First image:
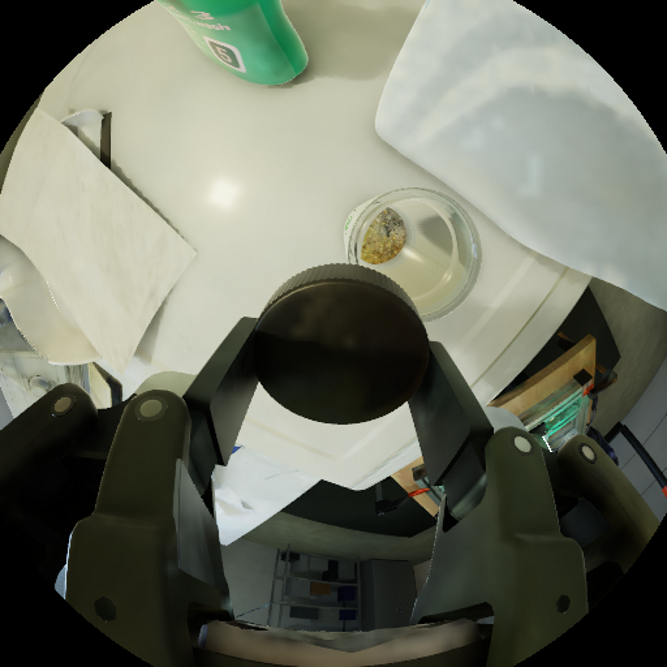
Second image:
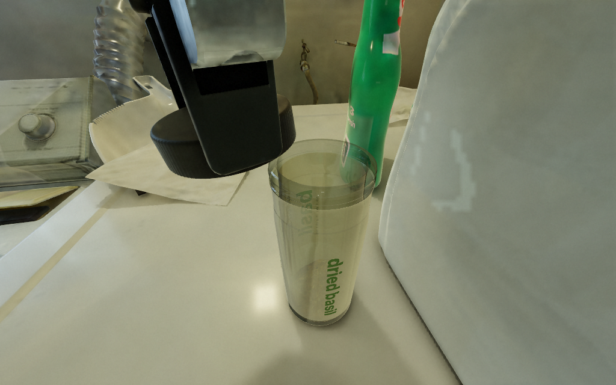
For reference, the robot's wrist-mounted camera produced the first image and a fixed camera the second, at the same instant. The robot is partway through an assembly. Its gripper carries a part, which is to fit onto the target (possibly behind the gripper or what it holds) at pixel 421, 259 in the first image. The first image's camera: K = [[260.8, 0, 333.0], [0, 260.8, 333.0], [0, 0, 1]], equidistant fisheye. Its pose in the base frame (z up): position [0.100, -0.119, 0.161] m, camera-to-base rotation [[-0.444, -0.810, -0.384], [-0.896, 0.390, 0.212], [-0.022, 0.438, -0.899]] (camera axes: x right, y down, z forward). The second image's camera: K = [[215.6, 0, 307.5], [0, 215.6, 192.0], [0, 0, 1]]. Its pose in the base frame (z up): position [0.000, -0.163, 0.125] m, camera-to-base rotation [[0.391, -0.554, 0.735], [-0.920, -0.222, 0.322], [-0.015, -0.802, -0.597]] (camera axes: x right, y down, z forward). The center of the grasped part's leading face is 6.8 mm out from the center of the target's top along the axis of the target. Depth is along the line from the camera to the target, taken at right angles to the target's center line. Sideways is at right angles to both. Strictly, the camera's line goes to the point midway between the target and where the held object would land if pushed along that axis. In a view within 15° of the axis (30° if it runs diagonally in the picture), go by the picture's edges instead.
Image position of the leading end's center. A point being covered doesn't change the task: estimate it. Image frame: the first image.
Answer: [340, 342]
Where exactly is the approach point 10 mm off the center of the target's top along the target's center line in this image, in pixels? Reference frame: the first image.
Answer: [431, 265]
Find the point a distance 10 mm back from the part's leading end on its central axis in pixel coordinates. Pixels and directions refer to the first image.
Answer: [339, 361]
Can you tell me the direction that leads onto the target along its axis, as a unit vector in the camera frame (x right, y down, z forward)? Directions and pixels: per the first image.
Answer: [0.02, -0.44, 0.90]
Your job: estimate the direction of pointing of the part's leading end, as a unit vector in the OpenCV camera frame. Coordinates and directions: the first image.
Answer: [0.05, -0.52, 0.85]
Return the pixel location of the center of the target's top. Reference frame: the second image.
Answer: [321, 159]
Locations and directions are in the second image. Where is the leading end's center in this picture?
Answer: [234, 143]
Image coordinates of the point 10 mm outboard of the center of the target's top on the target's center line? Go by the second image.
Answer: [322, 136]
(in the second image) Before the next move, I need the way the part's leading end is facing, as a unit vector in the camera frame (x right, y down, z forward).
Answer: [0.11, 0.77, 0.62]
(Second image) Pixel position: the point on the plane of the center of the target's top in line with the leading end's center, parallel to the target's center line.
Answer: [238, 157]
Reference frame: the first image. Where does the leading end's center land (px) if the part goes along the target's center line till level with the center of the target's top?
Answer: [340, 332]
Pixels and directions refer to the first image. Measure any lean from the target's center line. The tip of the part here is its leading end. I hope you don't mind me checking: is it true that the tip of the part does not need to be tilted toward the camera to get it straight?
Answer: Yes
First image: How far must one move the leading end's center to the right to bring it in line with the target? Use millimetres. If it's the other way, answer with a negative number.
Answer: 34.2
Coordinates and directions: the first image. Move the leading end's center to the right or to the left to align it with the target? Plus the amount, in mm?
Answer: 34.2 mm right
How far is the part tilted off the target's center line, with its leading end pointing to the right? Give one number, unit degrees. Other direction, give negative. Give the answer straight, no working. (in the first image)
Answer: 4.2
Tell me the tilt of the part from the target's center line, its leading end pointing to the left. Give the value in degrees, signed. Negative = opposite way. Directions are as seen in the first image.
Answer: -4.2
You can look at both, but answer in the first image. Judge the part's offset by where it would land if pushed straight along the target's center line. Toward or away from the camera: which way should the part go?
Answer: Toward the camera
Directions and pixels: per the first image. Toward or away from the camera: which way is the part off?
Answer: Away from the camera
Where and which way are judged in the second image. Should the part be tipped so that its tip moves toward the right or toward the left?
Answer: Its tip should move toward the left.
